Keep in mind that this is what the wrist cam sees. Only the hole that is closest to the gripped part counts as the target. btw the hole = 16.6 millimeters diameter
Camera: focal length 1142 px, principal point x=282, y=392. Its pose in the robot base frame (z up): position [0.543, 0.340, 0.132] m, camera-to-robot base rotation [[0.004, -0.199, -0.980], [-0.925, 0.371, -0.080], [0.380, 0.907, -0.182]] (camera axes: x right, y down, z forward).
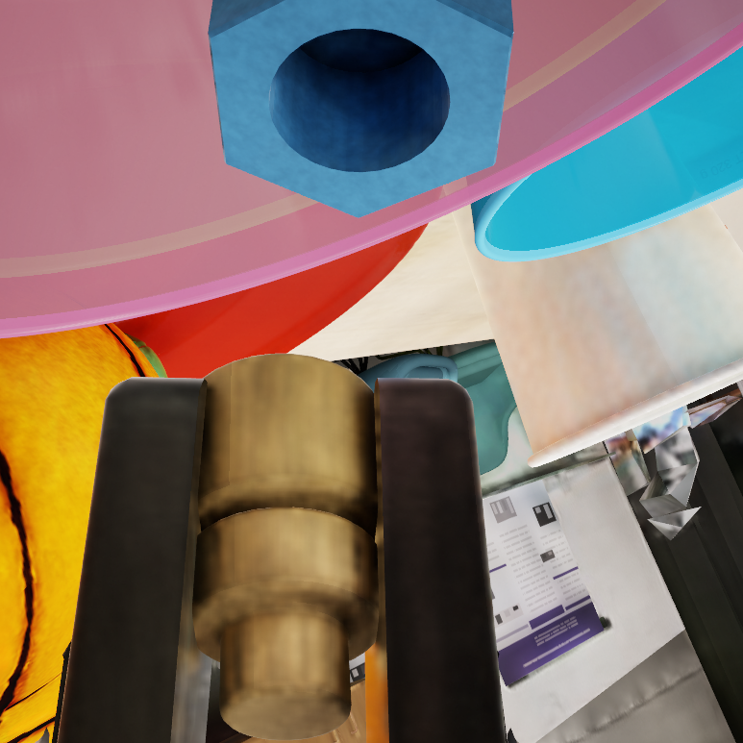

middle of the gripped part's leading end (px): x=281, y=415
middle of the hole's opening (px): x=358, y=105
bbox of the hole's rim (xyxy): [268, 29, 449, 171]
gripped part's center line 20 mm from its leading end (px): x=282, y=656
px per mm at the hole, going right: 11.0
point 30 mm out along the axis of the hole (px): x=349, y=374
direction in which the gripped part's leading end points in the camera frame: [-0.01, -0.78, 0.62]
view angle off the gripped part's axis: 53°
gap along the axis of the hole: 32 mm
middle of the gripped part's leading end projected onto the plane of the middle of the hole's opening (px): x=302, y=125
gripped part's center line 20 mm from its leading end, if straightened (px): x=262, y=664

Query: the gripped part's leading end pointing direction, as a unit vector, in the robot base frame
[-0.46, -0.33, -0.82]

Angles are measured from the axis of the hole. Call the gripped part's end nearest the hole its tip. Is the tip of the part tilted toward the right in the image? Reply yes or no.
no

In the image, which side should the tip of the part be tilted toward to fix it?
Right

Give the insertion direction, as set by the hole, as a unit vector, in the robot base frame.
[-0.39, -0.41, -0.83]

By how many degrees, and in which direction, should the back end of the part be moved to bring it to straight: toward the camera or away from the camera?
4°, away from the camera

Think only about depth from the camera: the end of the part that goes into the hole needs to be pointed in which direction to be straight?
Toward the camera

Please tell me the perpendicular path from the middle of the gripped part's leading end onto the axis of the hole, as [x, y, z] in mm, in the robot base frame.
[2.6, -4.9, 1.2]

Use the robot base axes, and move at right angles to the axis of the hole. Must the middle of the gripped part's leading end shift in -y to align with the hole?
yes

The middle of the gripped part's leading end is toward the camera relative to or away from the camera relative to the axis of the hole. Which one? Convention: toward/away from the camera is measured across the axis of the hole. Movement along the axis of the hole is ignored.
away

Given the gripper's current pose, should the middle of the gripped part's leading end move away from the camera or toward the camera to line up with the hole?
toward

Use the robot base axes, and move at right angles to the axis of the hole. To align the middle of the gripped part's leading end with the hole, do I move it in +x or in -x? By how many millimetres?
+x, 3 mm

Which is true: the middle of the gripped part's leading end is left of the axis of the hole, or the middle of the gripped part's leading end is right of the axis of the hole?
left
